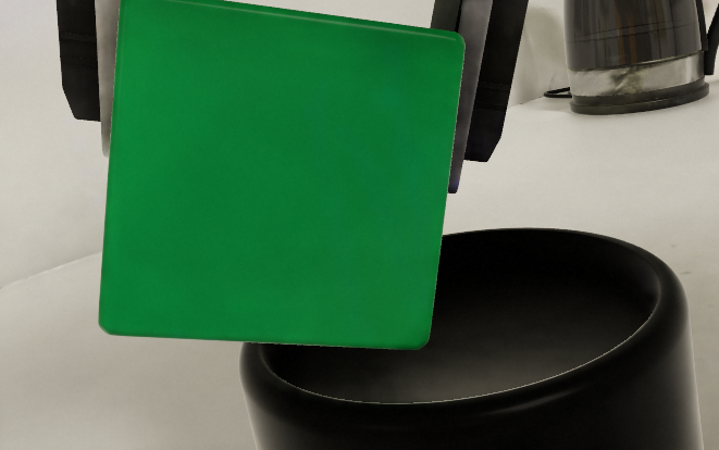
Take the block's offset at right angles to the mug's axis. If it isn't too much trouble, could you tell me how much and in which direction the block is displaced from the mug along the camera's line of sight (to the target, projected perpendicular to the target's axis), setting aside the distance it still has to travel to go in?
6 mm toward the camera

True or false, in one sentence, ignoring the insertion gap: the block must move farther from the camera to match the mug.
True, it must move farther from the camera.

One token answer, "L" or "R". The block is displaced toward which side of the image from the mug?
L

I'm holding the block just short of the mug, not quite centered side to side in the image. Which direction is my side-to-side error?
Leftward.

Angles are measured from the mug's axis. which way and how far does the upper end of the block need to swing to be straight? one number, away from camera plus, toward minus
-5°

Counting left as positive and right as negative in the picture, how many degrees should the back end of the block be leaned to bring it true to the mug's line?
17°
